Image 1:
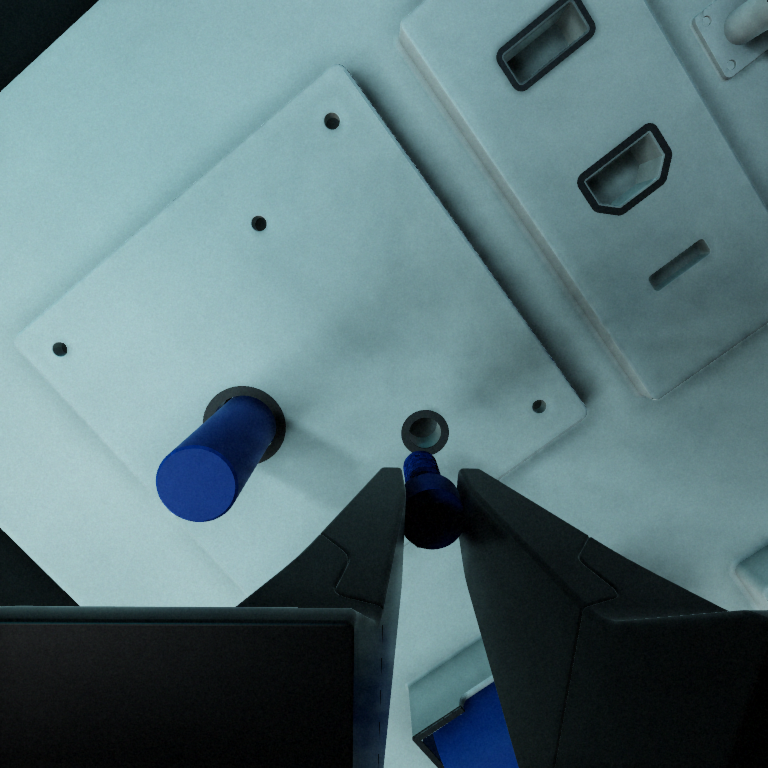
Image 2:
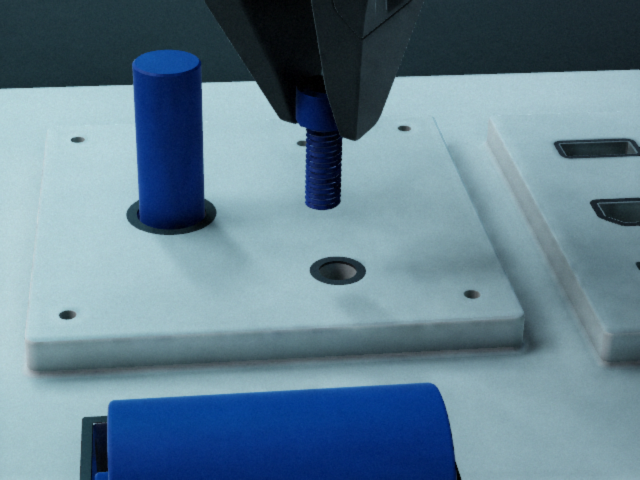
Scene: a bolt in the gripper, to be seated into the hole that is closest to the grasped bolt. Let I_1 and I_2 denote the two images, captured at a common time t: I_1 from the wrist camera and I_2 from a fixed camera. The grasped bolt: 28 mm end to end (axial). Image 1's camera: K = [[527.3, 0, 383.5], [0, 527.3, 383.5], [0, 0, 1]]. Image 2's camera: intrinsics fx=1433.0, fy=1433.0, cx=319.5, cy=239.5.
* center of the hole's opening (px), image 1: (425, 433)
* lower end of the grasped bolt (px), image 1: (419, 465)
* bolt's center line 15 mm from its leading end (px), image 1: (426, 491)
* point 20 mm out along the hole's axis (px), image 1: (433, 458)
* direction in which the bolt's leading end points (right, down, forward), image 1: [-0.02, -0.21, 0.98]
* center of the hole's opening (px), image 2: (337, 270)
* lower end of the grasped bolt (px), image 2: (322, 202)
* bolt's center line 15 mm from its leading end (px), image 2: (324, 141)
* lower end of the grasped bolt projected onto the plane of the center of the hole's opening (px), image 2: (321, 271)
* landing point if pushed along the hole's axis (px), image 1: (414, 441)

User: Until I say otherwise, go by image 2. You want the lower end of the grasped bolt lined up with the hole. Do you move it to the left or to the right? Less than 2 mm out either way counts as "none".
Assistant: right

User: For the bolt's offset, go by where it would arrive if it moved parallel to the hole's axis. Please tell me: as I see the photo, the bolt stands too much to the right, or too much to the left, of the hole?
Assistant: Too much to the left

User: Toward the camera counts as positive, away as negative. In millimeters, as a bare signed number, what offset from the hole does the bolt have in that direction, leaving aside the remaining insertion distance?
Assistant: 0.7

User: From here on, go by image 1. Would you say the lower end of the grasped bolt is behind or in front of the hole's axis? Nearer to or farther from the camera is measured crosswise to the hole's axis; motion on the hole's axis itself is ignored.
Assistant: behind

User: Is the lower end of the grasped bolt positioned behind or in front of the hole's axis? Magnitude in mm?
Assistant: 1.5 mm behind
